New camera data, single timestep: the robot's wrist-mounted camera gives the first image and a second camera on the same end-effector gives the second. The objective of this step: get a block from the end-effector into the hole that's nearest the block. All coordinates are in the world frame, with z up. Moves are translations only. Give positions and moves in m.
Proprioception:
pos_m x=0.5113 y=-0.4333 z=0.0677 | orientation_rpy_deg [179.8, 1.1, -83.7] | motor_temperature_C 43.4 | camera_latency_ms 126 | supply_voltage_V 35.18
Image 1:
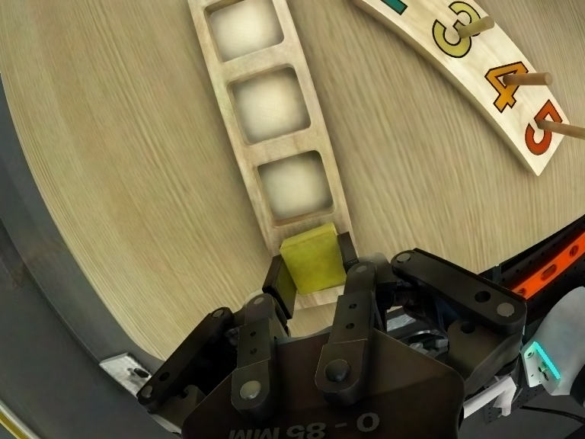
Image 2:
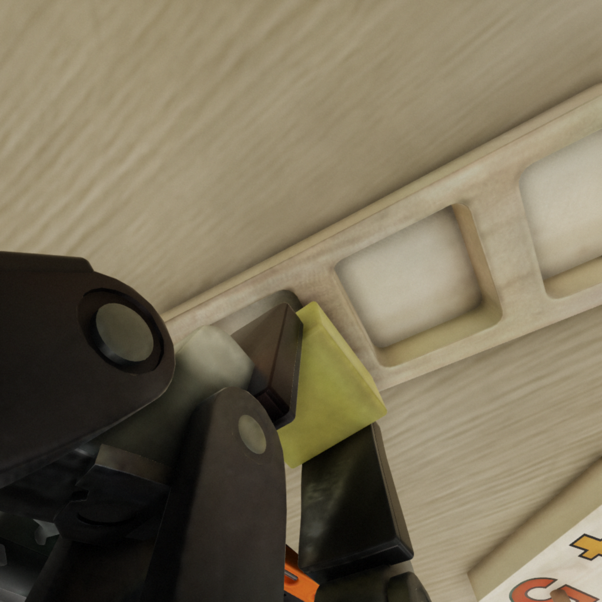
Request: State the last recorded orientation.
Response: [179.8, 1.1, -83.7]
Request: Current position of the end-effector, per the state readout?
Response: x=0.5113 y=-0.4333 z=0.0677
